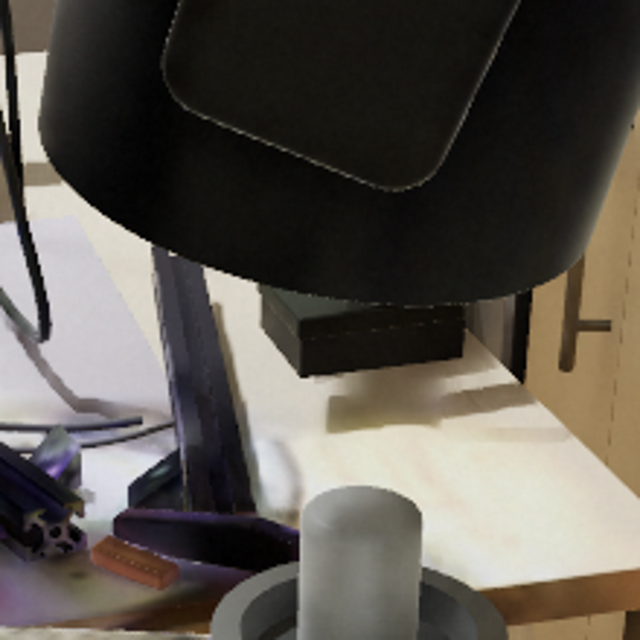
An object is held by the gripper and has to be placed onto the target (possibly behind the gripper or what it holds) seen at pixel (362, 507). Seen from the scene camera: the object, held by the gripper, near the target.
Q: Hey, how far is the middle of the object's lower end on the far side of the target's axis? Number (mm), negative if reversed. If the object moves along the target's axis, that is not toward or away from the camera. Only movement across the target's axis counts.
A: 4.1
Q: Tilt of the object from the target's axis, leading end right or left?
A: Left
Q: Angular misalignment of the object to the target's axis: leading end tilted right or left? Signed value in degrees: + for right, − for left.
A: -12
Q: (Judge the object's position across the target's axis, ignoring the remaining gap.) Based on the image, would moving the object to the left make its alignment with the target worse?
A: Yes
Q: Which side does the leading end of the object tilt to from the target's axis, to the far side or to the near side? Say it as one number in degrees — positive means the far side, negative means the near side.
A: 7
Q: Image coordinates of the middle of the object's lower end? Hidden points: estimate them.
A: [313, 162]
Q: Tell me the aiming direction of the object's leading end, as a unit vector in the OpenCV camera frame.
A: [-0.13, 0.78, 0.62]
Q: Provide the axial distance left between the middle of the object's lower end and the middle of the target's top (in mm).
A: 33.6
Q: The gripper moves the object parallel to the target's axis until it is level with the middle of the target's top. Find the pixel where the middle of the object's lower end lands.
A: [306, 487]
